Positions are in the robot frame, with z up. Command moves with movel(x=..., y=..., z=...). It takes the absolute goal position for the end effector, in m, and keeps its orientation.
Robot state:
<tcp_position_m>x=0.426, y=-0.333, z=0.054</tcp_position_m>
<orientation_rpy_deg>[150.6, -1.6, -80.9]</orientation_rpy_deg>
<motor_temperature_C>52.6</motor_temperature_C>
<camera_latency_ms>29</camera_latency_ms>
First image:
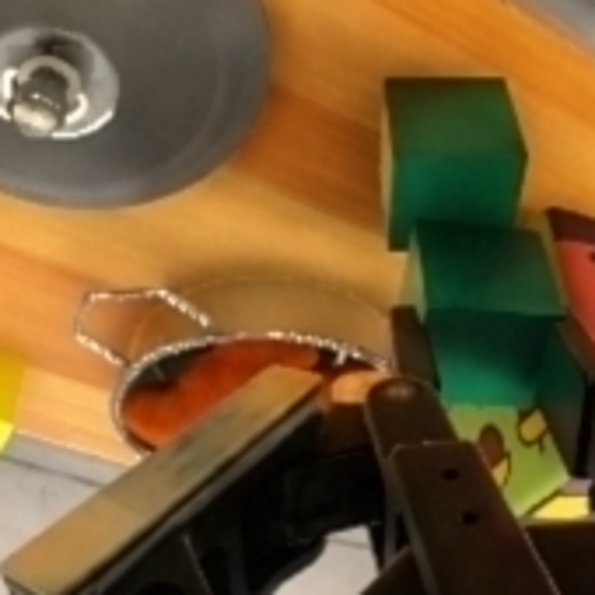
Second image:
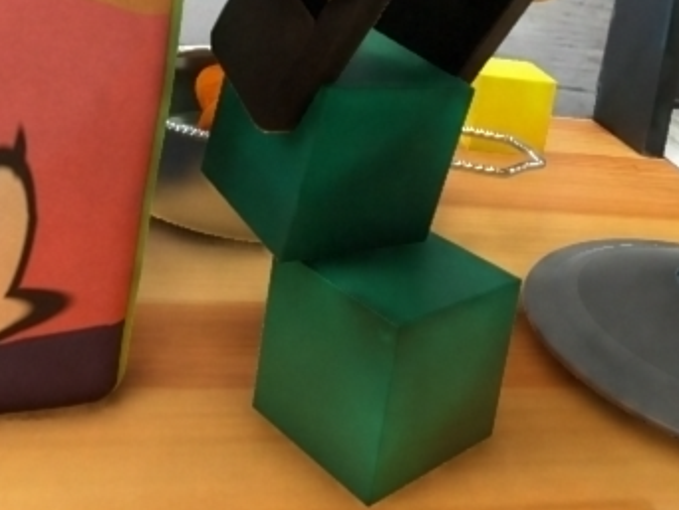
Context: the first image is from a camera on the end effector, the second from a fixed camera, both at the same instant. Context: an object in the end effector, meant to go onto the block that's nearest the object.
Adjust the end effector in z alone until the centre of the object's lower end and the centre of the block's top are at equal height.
movel(x=0.426, y=-0.333, z=0.051)
